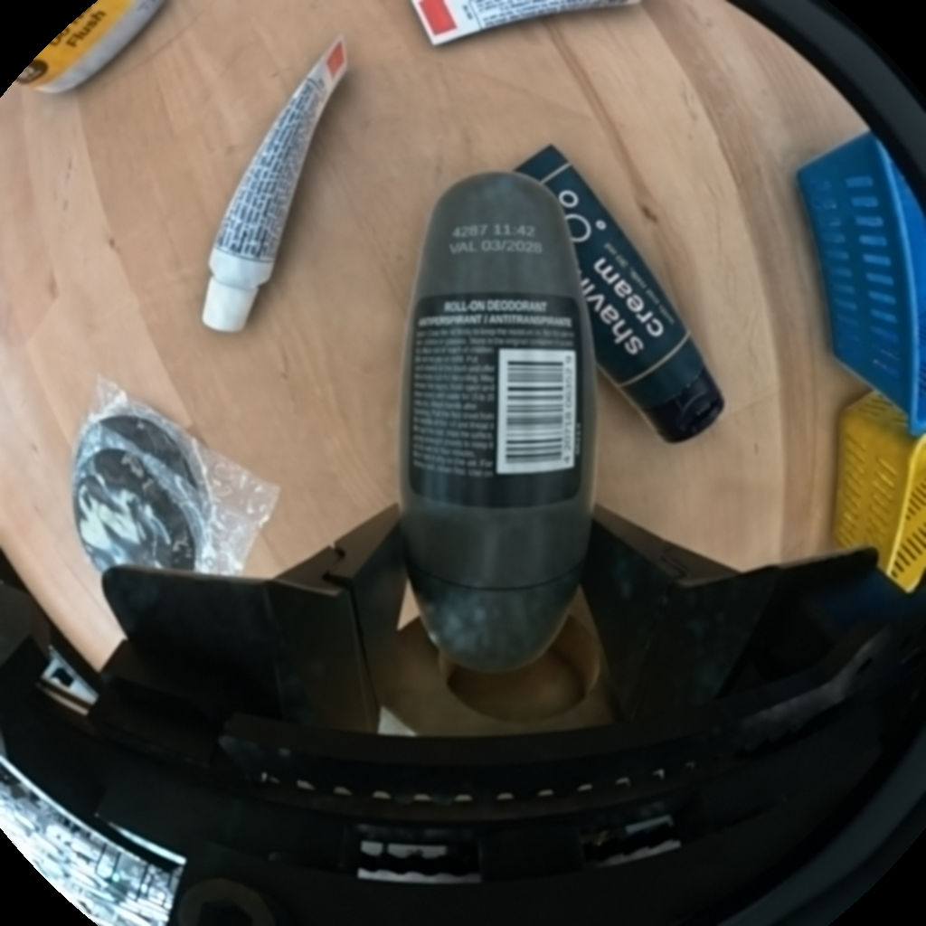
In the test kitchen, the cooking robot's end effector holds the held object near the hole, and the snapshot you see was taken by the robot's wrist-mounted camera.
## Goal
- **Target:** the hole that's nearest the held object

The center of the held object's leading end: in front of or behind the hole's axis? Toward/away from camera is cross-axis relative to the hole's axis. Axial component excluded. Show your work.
Leading end at (492, 635), hole at (520, 654)
Gap along the axis ≈ 2.2 mm
Pushed straight in, it lands at (491, 640)
Its miss has a component of 12.2 px away from the viewer
Scale that way ≈ 2.72 px/mm
Offset = 12.2 / 2.72 = 4.5 mm
Answer: behind

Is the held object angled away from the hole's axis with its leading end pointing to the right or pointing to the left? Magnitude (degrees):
0 degrees

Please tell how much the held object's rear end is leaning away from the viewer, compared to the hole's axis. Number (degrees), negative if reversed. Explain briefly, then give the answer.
Leading end at (492, 635)
50 mm back along its center line: (497, 459)
If it were straight, that would be at (496, 470)
The difference has a component of 13.2 px away from the viewer
At about 1.92 px/mm, that's 13.2 / 1.92 = 6.9 mm
Its rear end leans asin(6.9 / 50) = 8° that way, so its leading end points toward the viewer
Answer: 8
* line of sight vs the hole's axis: 39 degrees
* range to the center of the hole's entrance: 11.3 cm
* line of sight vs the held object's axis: 50 degrees
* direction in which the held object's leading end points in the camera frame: [0.01, 0.96, 0.28]
